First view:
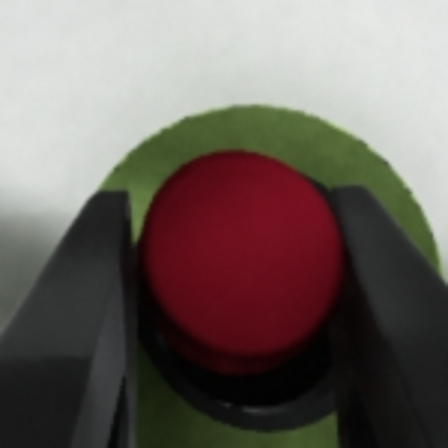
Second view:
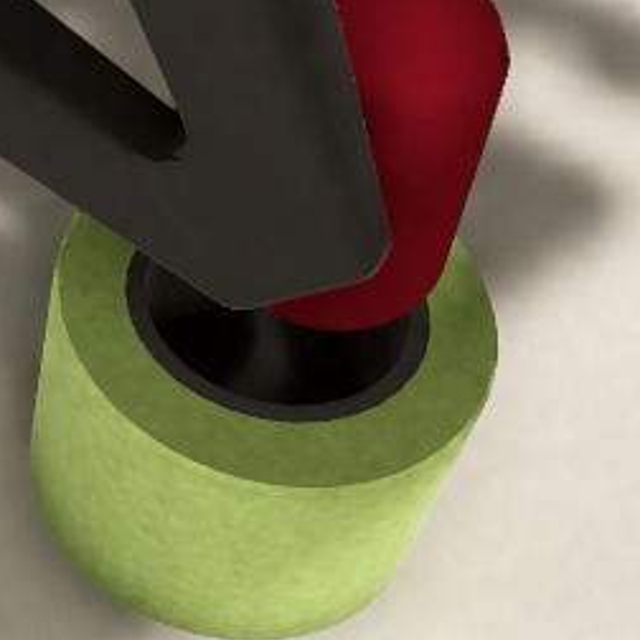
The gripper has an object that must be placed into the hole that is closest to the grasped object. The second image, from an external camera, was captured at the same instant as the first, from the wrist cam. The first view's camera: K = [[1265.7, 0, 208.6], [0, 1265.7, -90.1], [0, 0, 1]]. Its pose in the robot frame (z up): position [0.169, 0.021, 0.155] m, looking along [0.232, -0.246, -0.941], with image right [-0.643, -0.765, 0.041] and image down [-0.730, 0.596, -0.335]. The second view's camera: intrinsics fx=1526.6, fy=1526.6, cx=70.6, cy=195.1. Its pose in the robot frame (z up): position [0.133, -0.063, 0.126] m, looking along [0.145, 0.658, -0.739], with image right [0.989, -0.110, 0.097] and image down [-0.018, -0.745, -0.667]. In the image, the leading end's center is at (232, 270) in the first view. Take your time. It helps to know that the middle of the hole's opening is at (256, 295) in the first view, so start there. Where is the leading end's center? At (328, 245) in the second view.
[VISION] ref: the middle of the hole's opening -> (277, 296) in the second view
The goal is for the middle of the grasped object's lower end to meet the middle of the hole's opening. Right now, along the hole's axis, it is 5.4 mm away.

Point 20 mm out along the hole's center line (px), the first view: (275, 282)
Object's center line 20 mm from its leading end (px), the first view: (259, 259)
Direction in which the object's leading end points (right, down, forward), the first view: [-0.09, 0.31, 0.95]
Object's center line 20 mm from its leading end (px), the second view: (378, 63)
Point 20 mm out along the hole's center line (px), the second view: (332, 122)
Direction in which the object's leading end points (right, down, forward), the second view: [-0.05, 0.65, 0.76]
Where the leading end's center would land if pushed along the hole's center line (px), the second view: (313, 287)
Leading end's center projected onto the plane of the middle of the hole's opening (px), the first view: (228, 273)

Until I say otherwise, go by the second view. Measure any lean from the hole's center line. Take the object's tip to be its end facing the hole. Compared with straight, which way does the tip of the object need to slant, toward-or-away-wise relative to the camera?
Toward the camera

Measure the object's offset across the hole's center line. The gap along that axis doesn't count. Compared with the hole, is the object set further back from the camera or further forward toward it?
Further back

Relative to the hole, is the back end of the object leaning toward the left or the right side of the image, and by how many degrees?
Toward the left side, 2 degrees

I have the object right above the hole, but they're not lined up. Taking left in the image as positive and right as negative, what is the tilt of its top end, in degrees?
2°
